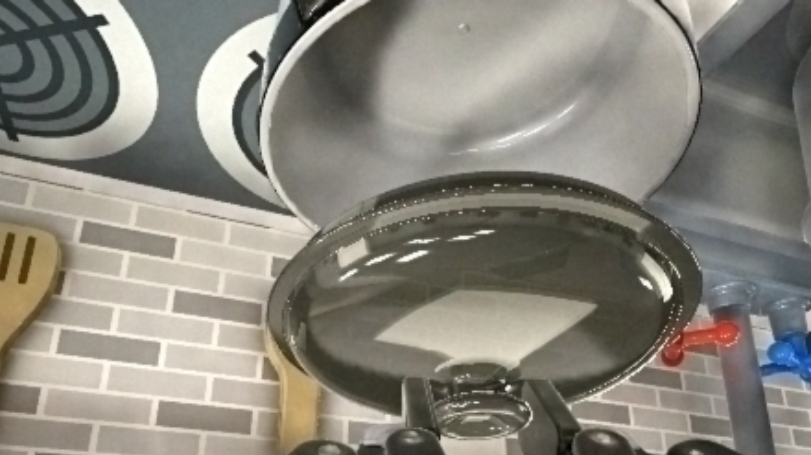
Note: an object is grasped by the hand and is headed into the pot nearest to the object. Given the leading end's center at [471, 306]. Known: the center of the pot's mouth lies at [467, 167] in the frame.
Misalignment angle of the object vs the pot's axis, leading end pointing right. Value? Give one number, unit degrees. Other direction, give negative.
-1.6
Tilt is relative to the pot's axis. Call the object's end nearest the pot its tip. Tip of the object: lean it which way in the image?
Right
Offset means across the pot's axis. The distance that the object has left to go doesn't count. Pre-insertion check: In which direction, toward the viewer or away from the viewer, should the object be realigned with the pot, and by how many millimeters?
Toward the viewer, 16 mm
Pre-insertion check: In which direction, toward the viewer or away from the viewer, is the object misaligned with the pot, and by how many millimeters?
Away from the viewer, 16 mm
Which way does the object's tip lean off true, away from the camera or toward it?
Away
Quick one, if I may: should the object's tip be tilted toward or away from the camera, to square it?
Toward
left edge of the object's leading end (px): [295, 319]
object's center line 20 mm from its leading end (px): [475, 364]
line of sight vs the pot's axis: 51.1 degrees
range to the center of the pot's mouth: 18.8 cm
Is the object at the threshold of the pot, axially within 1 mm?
no
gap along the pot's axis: 38 mm
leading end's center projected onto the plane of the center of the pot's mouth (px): [468, 200]
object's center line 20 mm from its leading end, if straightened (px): [473, 367]
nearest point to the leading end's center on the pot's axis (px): [471, 280]
